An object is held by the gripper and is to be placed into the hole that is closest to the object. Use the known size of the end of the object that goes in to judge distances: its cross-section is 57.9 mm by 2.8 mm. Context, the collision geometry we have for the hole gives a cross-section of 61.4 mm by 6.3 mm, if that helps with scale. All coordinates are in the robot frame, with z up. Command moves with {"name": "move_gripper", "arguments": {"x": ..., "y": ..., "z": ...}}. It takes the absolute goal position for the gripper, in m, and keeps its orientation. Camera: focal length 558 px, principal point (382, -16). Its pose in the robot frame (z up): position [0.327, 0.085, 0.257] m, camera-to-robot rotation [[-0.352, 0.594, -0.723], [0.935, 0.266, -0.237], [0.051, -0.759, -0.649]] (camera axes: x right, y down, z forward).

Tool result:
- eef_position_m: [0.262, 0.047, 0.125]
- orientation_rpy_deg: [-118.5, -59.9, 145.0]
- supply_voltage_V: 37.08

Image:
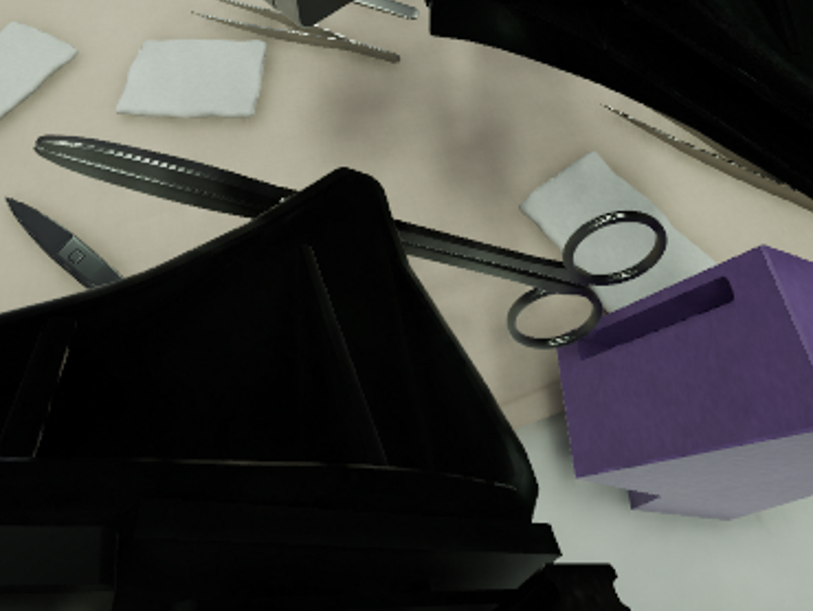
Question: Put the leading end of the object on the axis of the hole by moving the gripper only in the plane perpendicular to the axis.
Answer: {"name": "move_gripper", "arguments": {"x": 0.267, "y": 0.048, "z": 0.123}}
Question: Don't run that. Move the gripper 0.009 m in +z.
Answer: {"name": "move_gripper", "arguments": {"x": 0.262, "y": 0.047, "z": 0.134}}
